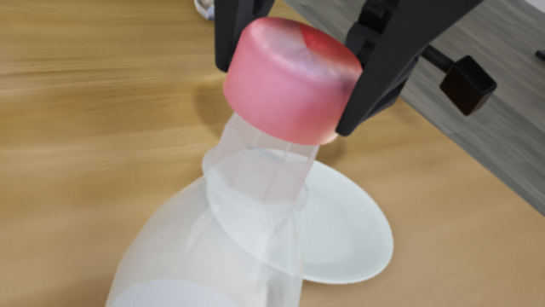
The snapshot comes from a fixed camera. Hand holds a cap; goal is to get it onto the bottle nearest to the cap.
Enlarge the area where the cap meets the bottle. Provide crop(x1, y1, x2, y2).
crop(140, 10, 360, 230)
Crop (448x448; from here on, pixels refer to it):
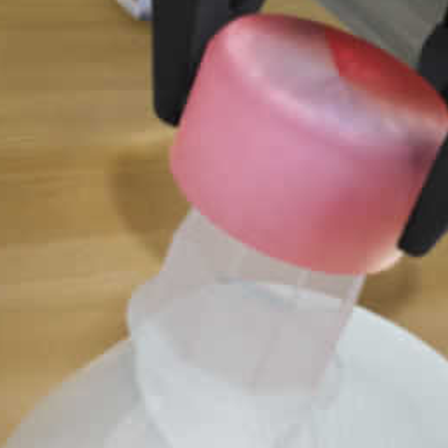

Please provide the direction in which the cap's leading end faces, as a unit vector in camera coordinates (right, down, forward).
[-0.35, 0.78, 0.52]

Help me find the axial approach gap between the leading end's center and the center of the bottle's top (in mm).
11.7

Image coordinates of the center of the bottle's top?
x=271, y=254

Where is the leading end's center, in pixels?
x=289, y=194

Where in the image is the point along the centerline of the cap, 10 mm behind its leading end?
x=319, y=127

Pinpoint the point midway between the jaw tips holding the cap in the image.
x=300, y=173

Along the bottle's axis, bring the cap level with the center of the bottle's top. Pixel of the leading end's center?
x=258, y=268

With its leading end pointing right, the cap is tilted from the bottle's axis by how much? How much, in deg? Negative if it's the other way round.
-1

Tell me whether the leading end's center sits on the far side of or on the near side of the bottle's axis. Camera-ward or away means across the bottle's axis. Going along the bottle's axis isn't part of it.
Near side

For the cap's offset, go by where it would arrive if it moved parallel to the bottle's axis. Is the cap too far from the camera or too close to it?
Too close to the camera, by 4.6 mm.

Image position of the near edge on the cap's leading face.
x=264, y=254

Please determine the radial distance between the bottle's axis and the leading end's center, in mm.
4.7
